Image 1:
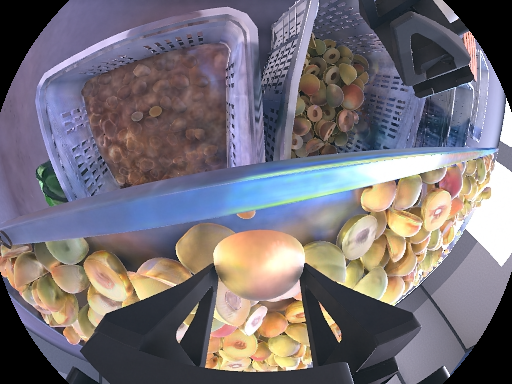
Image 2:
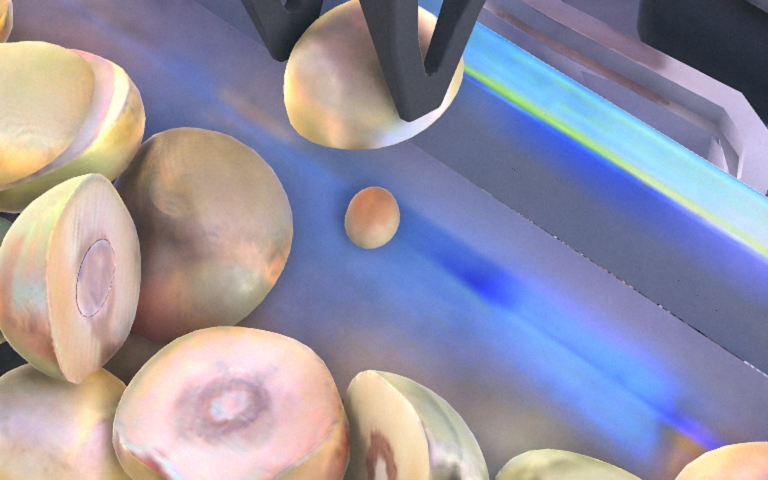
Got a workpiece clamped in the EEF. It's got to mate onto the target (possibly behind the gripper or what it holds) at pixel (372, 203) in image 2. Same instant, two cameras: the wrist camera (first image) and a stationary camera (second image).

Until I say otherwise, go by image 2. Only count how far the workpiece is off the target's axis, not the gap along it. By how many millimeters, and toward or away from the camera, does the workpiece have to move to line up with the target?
4.9 mm toward the camera.

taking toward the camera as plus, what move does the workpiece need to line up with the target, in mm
+4.9 mm

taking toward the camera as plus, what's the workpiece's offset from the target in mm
-4.9 mm

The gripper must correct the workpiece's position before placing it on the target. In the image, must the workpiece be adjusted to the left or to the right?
To the left

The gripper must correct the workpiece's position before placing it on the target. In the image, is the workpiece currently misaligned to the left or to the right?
To the right

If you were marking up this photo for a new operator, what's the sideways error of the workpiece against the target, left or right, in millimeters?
Right, 1.4 mm

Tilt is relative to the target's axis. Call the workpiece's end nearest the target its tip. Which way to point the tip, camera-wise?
Away from the camera.

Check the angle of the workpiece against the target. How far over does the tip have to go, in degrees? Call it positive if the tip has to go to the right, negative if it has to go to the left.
-14°

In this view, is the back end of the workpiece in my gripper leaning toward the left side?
Yes
